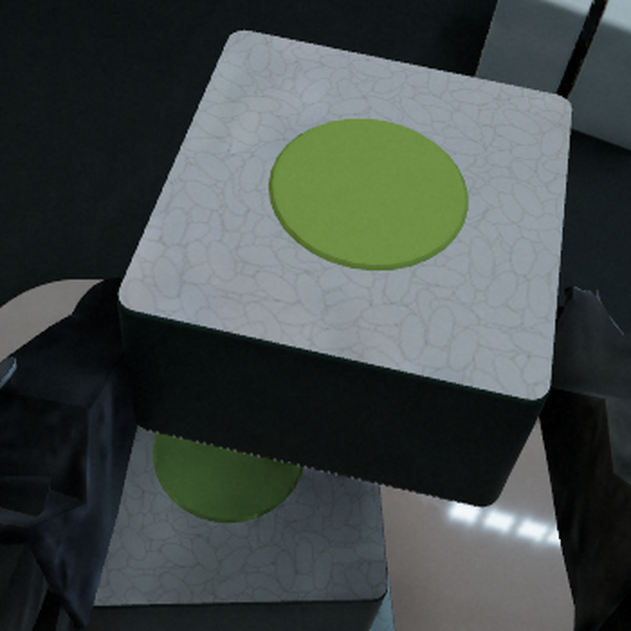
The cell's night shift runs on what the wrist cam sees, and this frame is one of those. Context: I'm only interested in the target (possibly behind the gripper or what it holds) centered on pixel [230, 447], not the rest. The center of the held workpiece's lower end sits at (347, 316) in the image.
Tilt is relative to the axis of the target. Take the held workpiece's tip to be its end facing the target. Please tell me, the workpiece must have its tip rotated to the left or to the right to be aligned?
To the left.

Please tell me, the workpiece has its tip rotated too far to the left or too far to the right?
Too far to the right.

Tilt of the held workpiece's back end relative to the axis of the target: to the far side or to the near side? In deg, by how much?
far side, 1°

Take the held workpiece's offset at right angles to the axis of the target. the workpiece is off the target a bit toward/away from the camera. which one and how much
away, 5.8 mm

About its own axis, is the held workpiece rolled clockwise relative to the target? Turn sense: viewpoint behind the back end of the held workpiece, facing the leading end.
yes

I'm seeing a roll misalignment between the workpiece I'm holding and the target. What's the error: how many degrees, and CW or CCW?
15° CW

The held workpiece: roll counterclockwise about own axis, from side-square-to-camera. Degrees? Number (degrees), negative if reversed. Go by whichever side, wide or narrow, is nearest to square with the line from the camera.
-3

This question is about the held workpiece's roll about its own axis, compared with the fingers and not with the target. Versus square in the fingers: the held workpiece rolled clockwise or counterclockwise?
clockwise

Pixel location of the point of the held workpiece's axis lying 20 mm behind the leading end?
(367, 197)

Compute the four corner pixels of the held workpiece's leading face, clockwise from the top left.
(230, 160), (528, 224), (496, 515), (127, 429)

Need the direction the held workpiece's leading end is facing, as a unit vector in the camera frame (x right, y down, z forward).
[-0.09, 0.65, 0.76]

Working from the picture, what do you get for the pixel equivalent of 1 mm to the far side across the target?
7.7

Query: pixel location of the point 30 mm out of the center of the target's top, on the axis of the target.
(239, 314)

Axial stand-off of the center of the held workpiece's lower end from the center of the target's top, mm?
23.5 mm

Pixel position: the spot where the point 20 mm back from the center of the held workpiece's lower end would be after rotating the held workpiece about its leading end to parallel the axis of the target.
(373, 201)

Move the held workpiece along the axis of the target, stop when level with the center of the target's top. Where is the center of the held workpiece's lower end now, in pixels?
(325, 417)
